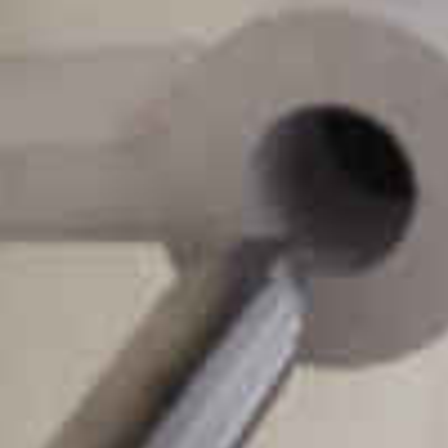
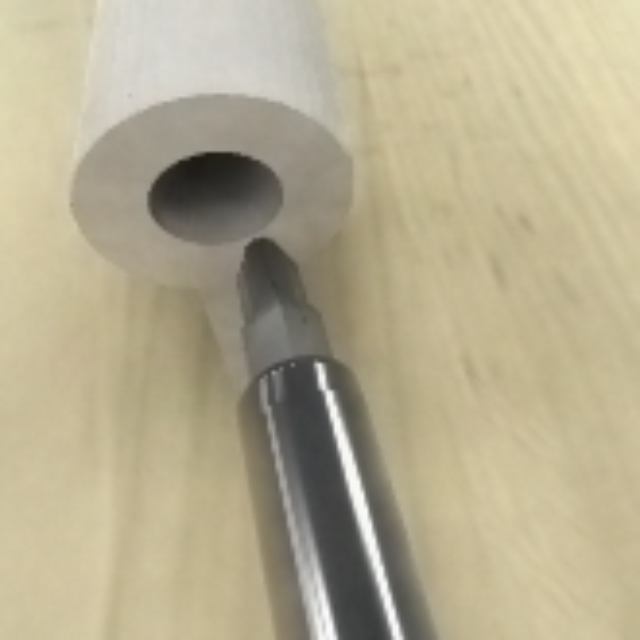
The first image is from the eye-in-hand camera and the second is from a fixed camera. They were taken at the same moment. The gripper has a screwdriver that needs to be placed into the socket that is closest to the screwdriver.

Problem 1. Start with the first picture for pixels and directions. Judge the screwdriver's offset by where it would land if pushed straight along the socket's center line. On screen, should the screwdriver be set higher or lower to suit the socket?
higher
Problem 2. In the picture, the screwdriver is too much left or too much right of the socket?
Too much left
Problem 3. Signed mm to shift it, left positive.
-2 mm
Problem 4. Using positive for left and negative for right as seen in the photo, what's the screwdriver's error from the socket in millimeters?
+2 mm
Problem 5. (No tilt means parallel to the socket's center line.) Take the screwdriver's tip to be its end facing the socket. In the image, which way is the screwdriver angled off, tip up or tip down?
Tip up
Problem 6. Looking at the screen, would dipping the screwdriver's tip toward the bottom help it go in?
Yes
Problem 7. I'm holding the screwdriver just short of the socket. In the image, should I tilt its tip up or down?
Down
